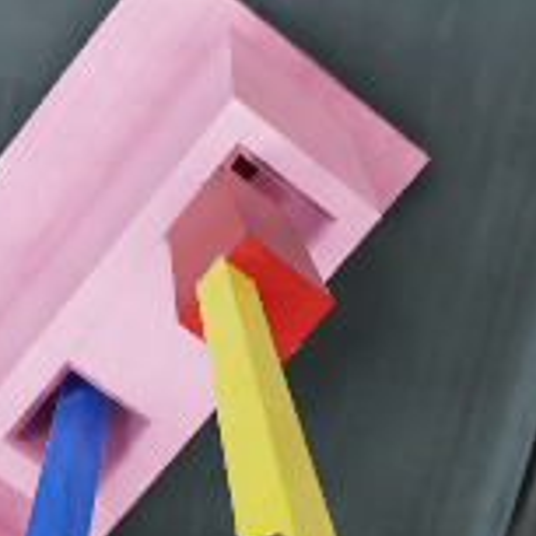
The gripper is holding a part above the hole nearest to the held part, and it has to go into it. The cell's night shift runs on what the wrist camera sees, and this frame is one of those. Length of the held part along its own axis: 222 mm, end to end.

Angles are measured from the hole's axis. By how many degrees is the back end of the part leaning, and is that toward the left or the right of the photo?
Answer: 3°, toward the right.

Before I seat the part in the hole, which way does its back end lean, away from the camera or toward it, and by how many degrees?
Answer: Toward the camera, by 4 degrees.

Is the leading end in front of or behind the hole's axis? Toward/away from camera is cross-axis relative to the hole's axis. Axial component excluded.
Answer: in front

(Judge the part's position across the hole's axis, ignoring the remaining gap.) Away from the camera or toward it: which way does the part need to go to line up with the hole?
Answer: away

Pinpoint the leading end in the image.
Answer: [228, 223]

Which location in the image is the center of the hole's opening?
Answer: [248, 230]

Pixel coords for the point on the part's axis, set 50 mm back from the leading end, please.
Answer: [250, 294]

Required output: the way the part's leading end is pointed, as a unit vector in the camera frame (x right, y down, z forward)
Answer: [-0.06, -0.29, 0.95]

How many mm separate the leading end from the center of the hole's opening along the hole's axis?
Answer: 12.9 mm

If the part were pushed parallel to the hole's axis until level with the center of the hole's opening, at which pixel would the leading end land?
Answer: [228, 204]
